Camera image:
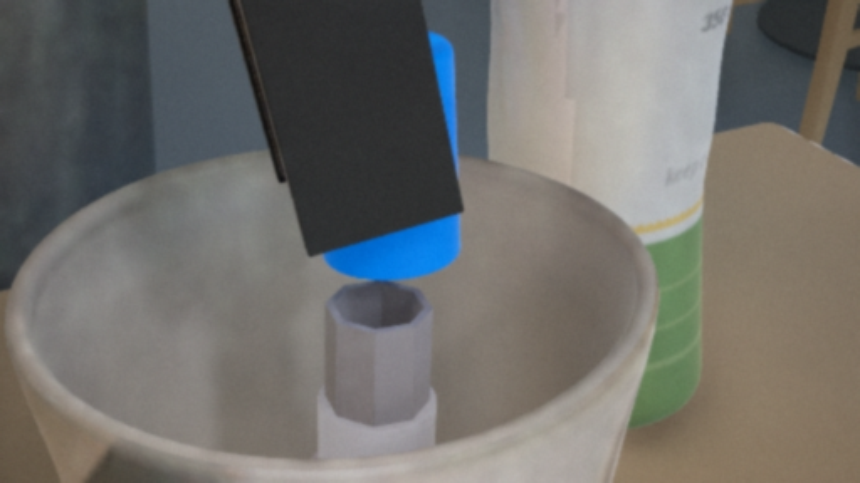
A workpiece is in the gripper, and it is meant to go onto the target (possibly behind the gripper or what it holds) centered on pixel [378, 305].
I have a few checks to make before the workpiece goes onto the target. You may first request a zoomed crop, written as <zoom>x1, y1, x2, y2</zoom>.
<zoom>270, 130, 510, 370</zoom>
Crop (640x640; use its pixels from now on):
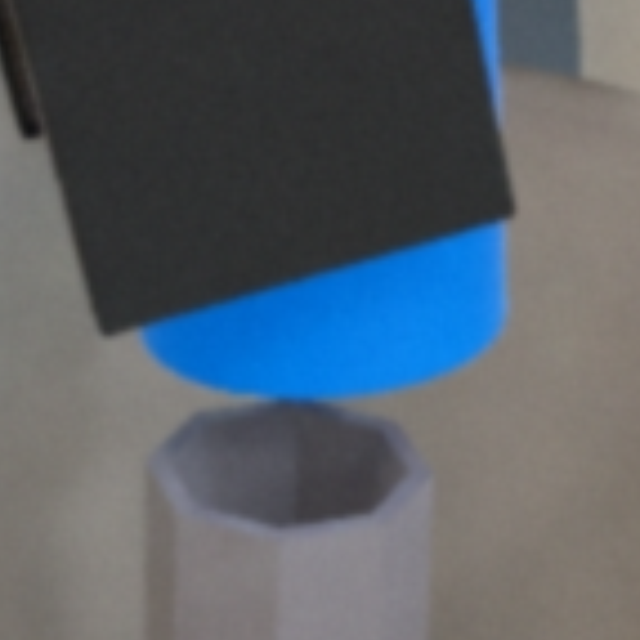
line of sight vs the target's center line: 60 deg
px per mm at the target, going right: 15.2
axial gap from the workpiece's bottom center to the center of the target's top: 9.6 mm
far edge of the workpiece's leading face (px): [324, 246]
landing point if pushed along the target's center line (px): [320, 448]
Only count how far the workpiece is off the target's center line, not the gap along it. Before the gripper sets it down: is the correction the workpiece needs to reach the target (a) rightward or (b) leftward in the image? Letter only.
b
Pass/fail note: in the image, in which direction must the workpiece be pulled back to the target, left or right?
Left
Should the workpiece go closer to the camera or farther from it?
Closer
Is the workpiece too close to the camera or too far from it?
Too far
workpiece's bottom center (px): [323, 320]
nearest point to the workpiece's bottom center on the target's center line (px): [291, 337]
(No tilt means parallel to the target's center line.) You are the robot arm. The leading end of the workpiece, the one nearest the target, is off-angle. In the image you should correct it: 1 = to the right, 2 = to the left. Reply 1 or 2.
2
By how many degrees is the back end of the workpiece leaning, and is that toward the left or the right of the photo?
4°, toward the left.
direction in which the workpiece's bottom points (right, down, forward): [0.04, 0.91, 0.42]
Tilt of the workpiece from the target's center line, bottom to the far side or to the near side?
near side
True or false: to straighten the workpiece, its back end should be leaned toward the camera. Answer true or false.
true
